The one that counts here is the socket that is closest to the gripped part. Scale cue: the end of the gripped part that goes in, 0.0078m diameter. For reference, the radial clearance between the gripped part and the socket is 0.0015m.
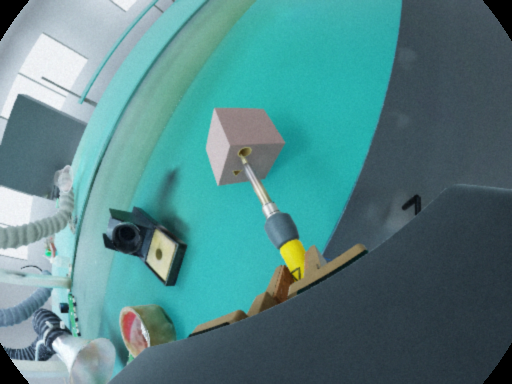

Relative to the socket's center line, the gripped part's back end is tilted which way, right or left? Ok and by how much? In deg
right, 3°

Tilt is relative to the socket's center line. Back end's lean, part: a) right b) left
a

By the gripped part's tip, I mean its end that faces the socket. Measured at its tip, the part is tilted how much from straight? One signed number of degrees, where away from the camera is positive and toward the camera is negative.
+7°

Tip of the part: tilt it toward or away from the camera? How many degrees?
Toward, 7°

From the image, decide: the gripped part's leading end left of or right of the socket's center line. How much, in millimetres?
left, 4 mm

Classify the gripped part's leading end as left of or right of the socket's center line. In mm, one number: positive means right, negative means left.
-4
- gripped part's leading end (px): (240, 154)
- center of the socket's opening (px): (244, 152)
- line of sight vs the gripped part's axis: 46°
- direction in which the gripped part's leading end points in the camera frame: [-0.39, -0.75, 0.54]
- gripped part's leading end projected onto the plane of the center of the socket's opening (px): (240, 153)
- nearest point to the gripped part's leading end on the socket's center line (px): (245, 153)
